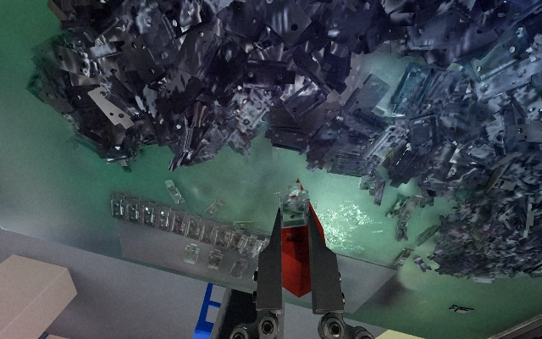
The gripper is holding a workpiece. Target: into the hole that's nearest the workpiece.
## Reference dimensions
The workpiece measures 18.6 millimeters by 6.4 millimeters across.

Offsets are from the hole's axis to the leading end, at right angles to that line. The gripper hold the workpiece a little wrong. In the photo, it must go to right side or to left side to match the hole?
Right side
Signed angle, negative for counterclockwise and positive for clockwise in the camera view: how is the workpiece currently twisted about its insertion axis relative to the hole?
-10°
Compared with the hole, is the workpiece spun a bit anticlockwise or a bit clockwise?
anticlockwise
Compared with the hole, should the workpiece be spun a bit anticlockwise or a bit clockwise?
clockwise
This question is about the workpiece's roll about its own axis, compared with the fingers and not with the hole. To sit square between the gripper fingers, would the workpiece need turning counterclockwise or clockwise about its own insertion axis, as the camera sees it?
Clockwise
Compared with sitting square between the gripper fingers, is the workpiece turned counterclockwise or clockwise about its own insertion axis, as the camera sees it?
Counterclockwise
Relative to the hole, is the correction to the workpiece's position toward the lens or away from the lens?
Toward the lens
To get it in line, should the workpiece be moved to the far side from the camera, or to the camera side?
To the camera side, 5 mm.
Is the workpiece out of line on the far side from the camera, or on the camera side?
On the far side from the camera, 5 mm.
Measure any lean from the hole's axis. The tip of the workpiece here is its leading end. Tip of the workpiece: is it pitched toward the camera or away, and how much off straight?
Away, 10°
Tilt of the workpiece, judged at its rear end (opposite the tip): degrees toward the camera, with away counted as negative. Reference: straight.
10°
